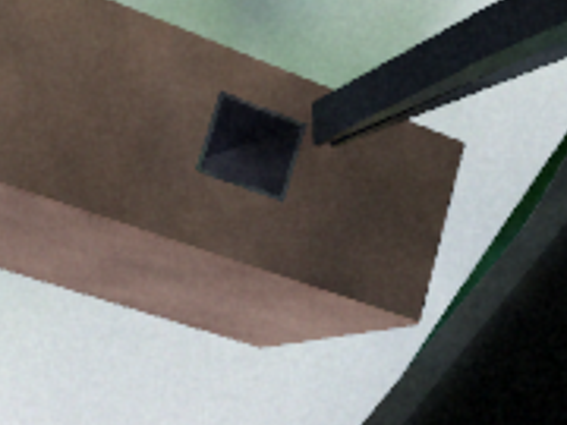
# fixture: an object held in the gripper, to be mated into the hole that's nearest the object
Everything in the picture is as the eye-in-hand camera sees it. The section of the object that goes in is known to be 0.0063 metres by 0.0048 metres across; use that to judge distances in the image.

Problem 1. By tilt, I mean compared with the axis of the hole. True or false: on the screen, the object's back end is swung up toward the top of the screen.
True
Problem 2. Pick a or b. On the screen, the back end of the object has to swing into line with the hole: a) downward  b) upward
a
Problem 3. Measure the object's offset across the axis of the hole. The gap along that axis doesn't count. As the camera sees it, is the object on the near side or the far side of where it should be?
the near side
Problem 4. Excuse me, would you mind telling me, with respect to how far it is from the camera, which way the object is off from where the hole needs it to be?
Too near the camera
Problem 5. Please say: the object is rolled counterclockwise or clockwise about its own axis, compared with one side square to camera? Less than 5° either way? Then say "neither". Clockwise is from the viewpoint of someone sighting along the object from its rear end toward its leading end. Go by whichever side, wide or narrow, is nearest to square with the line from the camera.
Clockwise
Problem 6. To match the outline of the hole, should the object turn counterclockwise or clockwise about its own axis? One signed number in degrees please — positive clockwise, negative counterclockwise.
+17
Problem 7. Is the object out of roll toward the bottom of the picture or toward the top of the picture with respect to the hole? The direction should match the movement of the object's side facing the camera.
Down
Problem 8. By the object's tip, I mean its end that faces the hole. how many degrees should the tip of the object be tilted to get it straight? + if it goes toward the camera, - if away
-4°
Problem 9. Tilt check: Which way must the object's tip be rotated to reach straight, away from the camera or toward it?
The tip must be rotated 4° away from the camera.
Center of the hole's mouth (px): (252, 146)
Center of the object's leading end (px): (324, 125)
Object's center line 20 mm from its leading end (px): (426, 78)
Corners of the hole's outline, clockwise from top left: (223, 96), (301, 126), (280, 196), (200, 167)
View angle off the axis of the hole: 27°
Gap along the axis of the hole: 27.2 mm
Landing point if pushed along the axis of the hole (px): (213, 160)
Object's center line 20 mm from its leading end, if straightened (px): (420, 93)
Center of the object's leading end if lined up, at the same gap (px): (364, 110)
